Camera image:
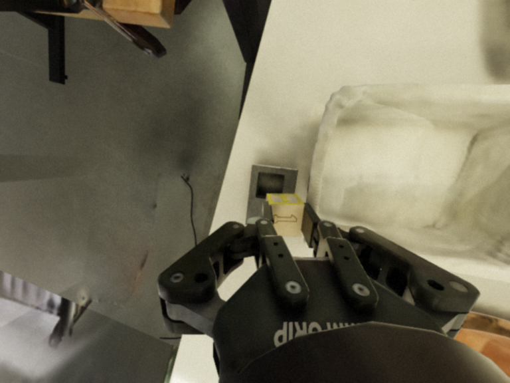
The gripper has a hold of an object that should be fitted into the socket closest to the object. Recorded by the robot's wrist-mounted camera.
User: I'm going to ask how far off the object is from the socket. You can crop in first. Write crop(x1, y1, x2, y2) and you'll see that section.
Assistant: crop(230, 150, 330, 250)
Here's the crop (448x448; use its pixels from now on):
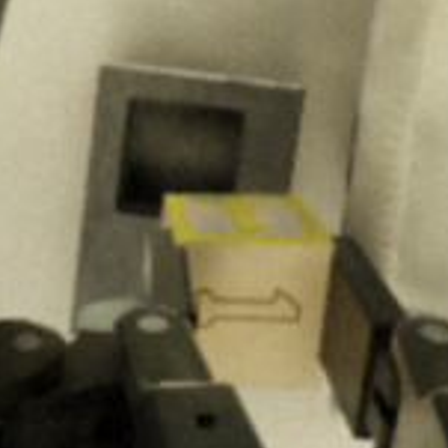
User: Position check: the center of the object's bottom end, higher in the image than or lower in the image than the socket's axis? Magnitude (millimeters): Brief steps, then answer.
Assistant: Leading end at (227, 258), socket at (178, 162)
Gap along the axis ≈ 37.2 mm
Pushed straight in, it lands at (231, 225)
Its miss has a component of 61.6 px toward the bottom of the picture
Scale that way ≈ 3.74 px/mm
Offset = 61.6 / 3.74 = 16.5 mm
=> Lower, 16.5 mm
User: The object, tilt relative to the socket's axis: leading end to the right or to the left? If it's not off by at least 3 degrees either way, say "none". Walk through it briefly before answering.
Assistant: Leading end at (227, 258)
30 mm back along its center line: (248, 317)
If it were straight, that would be at (223, 296)
The difference has a component of 24.9 px to the right
At about 5.31 px/mm, that's 24.9 / 5.31 = 4.7 mm
Its tail end leans asin(4.7 / 30) = 9° that way, so its leading end points to the left
=> Left
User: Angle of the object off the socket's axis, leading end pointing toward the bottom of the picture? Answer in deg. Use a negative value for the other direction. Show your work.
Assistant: Leading end at (227, 258)
30 mm back along its center line: (248, 317)
If it were straight, that would be at (223, 296)
The difference has a component of 21.8 px toward the bottom of the picture
At about 5.12 px/mm, that's 21.8 / 5.12 = 4.3 mm
Its tail end leans asin(4.3 / 30) = 8° that way, so its leading end points toward the top of the picture
=> -8
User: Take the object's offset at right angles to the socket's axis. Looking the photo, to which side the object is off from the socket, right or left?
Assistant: Right
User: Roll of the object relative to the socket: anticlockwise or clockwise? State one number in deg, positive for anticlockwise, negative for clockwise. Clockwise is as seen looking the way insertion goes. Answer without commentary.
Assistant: 5
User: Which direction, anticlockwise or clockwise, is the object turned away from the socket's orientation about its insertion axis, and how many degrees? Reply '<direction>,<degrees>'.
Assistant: anticlockwise,5
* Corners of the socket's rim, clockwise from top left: (128, 95), (245, 110), (228, 229), (114, 212)
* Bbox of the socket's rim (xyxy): [114, 95, 245, 229]
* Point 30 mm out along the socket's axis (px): (167, 179)
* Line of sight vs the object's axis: 23 degrees
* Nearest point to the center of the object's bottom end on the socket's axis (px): (164, 183)
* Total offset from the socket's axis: 21.8 mm
